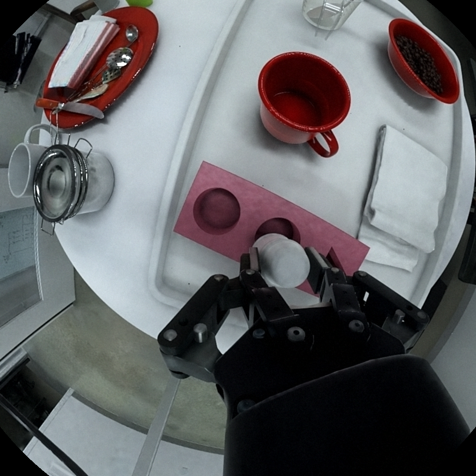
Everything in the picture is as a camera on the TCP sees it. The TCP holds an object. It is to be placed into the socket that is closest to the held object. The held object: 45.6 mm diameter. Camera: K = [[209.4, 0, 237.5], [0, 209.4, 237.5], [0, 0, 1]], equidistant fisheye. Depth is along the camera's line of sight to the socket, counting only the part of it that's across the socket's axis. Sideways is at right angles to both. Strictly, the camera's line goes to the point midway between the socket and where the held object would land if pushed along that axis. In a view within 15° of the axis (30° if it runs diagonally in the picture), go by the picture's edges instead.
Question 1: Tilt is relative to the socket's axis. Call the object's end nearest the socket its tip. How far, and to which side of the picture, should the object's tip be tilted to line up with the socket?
7° to the right
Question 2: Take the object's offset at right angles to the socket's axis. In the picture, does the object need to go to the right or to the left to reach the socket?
It needs to go to the right.
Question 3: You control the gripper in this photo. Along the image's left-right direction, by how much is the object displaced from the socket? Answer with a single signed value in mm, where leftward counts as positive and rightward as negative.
+11 mm
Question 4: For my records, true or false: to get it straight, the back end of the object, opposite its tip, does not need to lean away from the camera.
False
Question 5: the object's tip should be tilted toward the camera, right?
yes
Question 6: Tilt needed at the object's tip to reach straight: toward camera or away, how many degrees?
Toward, 10°
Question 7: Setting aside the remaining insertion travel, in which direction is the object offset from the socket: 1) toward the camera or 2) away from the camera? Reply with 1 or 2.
2
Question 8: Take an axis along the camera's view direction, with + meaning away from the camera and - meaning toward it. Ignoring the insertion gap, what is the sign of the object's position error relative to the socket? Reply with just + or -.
+
